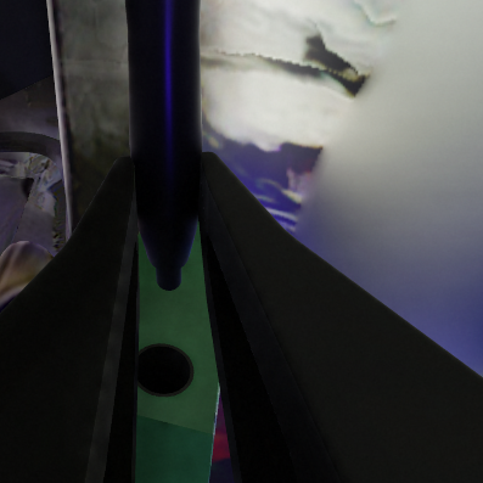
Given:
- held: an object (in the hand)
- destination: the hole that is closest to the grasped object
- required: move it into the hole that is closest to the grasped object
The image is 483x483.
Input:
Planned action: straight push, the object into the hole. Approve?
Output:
Not yet. Swing the object's tail end 3 degrees right and 16 degrees to the far side, pivoting on its leading end. Then guide it straight in.
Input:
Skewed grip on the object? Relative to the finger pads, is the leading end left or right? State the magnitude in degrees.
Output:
0 degrees
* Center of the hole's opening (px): [162, 368]
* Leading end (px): [168, 278]
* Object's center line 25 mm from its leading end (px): [167, 206]
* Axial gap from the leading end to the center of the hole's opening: 27.0 mm
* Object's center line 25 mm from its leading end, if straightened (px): [174, 182]
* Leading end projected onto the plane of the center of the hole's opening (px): [163, 369]
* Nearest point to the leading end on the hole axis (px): [167, 277]
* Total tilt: 16 degrees
